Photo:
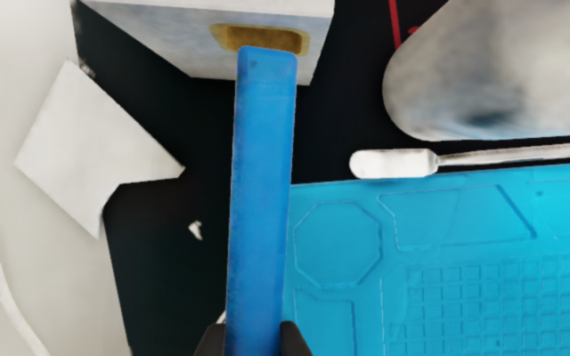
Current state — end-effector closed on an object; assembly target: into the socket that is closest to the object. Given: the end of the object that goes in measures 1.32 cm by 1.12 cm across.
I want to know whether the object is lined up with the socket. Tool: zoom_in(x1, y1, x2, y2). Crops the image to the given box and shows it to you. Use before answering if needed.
zoom_in(80, 0, 400, 320)
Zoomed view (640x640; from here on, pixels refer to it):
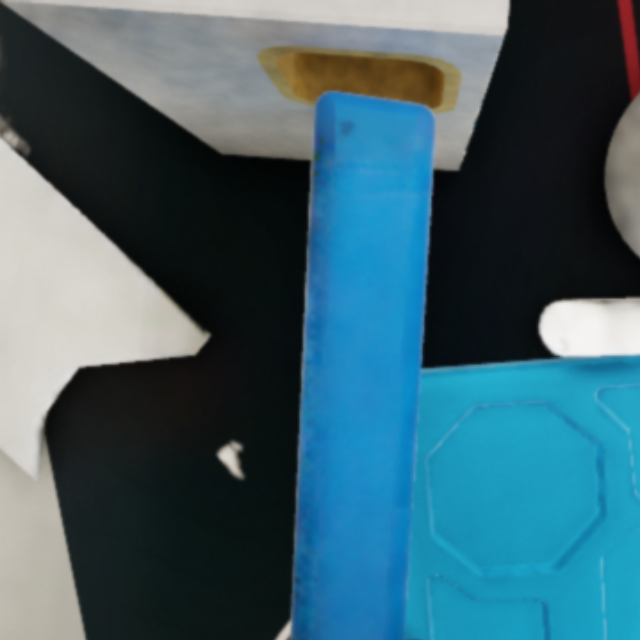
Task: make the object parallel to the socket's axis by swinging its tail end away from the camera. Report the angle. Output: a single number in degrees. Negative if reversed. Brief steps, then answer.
If it were straight, the object would be seen about 74° from end-on
It's seen about 65° from end-on
Its tail end leans 74 - 65 = 9° towards the camera, so its leading end points away from the camera
Final answer: 9
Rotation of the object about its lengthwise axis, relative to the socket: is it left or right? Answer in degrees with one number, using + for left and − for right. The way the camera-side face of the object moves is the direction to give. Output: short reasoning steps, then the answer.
Across its leading end, its midline runs from (316, 103) to (431, 115)
Matched to the socket, that would run from (317, 106) to (431, 112)
So it's rolled about 7° right
Final answer: -7
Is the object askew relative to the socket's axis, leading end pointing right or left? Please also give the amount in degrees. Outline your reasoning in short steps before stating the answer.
Leading end at (374, 109)
50 mm back along its center line: (350, 562)
If it were straight, that would be at (347, 536)
The difference has a component of 3.7 px right
At about 8.8 px/mm, that's 3.7 / 8.8 = 0.4 mm
Its tail end leans asin(0.4 / 50) = 0° that way
Final answer: 0 deg
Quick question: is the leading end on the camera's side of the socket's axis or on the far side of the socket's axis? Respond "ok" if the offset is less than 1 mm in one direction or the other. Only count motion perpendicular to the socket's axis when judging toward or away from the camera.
camera's side
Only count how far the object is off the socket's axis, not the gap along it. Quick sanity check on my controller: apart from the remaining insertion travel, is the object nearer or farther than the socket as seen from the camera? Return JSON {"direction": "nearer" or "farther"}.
{"direction": "nearer"}
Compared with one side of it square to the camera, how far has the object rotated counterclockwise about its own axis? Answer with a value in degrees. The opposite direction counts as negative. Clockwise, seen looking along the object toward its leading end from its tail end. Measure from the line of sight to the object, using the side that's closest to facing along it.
-2
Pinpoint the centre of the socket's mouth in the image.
(363, 83)
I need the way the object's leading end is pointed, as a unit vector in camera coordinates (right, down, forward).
[0.05, -1.00, 0.05]
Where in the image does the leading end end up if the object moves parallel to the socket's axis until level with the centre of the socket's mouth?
(377, 69)
